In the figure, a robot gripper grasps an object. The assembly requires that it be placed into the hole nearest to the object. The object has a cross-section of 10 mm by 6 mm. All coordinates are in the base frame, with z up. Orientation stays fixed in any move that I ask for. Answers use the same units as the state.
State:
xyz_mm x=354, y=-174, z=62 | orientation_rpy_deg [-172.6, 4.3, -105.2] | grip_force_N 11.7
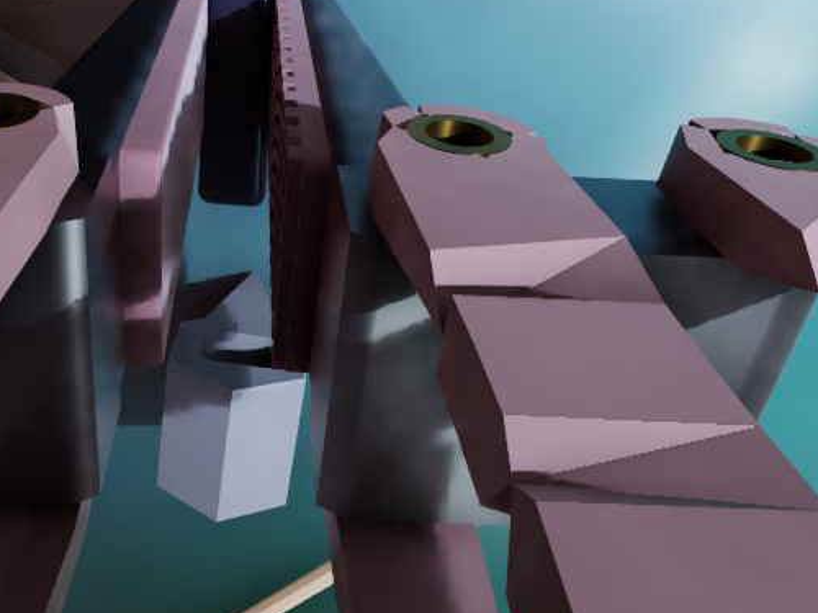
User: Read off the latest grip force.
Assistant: 11.7 N
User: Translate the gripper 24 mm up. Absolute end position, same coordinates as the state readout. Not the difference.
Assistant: x=354, y=-174, z=86
